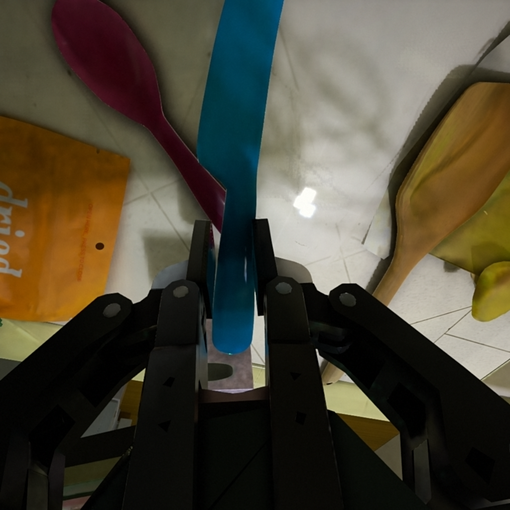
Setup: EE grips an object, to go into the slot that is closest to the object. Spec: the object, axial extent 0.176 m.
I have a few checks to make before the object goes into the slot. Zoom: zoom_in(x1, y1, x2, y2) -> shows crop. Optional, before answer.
zoom_in(130, 220, 320, 410)
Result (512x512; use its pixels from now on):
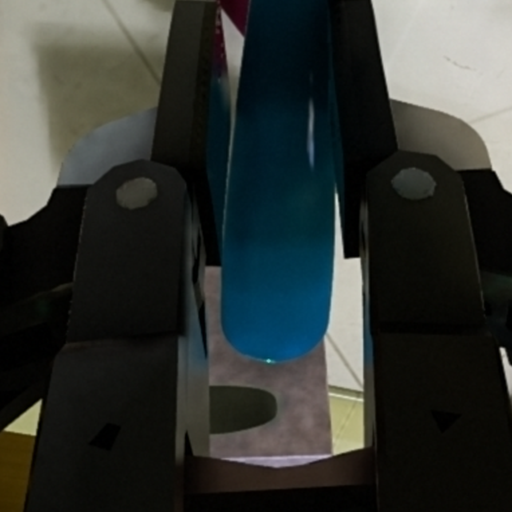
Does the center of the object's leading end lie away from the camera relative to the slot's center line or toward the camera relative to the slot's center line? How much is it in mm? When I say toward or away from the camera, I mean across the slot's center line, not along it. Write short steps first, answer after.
Leading end at (274, 355), slot at (215, 409)
Gap along the axis ≈ 12.7 mm
Pushed straight in, it lands at (272, 391)
Its miss has a component of 16.1 px away from the camera
Scale that way ≈ 4.04 px/mm
Offset = 16.1 / 4.04 = 4.0 mm
Answer: 4.0 mm away
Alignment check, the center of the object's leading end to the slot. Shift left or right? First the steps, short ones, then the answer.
Leading end at (274, 355), slot at (215, 409)
Gap along the axis ≈ 12.7 mm
Pushed straight in, it lands at (272, 391)
Its miss has a component of 57.4 px right
Scale that way ≈ 4.54 px/mm
Offset = 57.4 / 4.54 = 12.6 mm
Answer: left
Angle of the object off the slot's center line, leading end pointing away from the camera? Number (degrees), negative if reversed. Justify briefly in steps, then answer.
If it were straight, the object would be seen about 36° from end-on
It's seen about 40° from end-on
Its back end leans 40 - 36 = 4° away from the camera, so its leading end points toward the camera
Answer: -4
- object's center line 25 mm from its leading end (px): (278, 270)
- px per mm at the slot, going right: 4.6
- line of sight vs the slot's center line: 33°
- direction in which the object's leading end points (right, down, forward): [-0.08, 0.85, 0.52]
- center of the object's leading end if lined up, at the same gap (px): (214, 373)
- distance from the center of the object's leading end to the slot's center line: 13.3 mm
